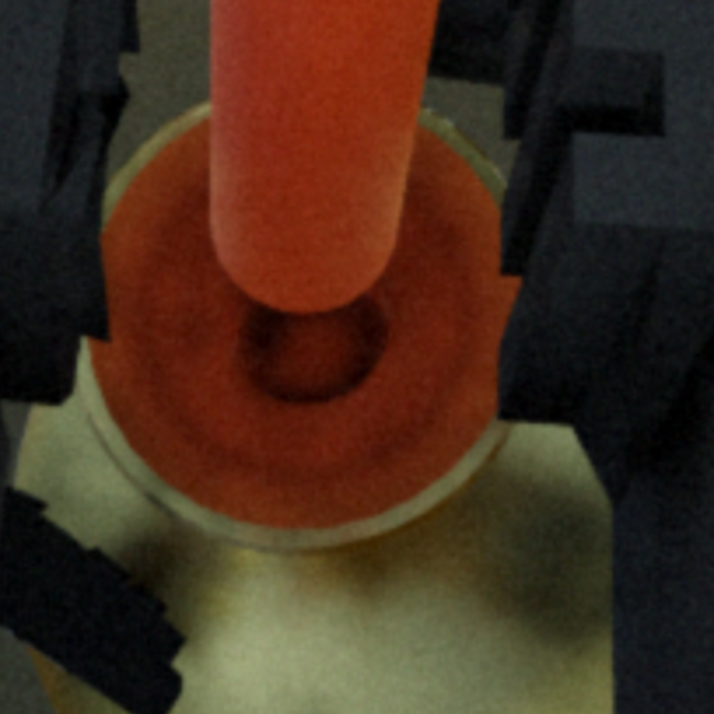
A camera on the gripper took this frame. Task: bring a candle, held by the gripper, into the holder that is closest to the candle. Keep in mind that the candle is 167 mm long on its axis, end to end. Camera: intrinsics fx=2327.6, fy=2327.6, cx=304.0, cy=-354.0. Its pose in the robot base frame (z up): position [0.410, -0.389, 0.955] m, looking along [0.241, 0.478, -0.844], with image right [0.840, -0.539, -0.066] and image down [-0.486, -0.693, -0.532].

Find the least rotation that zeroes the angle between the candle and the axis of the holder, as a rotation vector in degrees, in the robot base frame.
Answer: [-2, -5, 0]
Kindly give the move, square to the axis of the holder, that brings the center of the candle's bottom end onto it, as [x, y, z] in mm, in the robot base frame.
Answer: [0.3, 3.8, 0.0]
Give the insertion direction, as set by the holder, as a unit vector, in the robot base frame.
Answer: [0.00, 0.00, -1.00]
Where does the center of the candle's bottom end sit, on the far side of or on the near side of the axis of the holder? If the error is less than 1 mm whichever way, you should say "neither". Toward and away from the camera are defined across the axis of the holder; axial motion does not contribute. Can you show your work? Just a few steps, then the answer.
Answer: Lower end at (303, 226), holder at (302, 299)
Gap along the axis ≈ 26.9 mm
Pushed straight in, it lands at (328, 345)
Its miss has a component of 50.7 px to the near side
Scale that way ≈ 13.73 px/mm
Offset = 50.7 / 13.73 = 3.7 mm
Answer: Near side
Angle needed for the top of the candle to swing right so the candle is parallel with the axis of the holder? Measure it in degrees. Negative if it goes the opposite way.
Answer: -6
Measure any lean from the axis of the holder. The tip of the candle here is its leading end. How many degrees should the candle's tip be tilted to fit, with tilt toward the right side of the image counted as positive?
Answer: 6°
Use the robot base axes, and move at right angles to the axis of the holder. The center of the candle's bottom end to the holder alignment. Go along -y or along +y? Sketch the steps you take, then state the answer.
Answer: Move right ≈ -1.1 mm, along [0.94, -0.35, 0.00]
Move to the far side ≈ 3.7 mm, along [0.35, 0.94, 0.00]
y: -1.1 × -0.35 + 3.7 × 0.94 = 3.9 mm
Answer: +y
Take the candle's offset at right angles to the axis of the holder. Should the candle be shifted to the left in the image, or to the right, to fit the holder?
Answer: It should be shifted to the left.
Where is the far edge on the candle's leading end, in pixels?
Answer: (284, 139)
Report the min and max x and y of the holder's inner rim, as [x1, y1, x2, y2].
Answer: [94, 100, 513, 519]
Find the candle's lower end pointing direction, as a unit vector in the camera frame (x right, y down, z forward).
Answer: [-0.03, 0.55, 0.83]
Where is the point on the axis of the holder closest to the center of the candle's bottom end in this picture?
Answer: (274, 174)
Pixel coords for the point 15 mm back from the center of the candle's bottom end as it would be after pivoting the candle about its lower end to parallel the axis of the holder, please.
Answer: (286, 141)
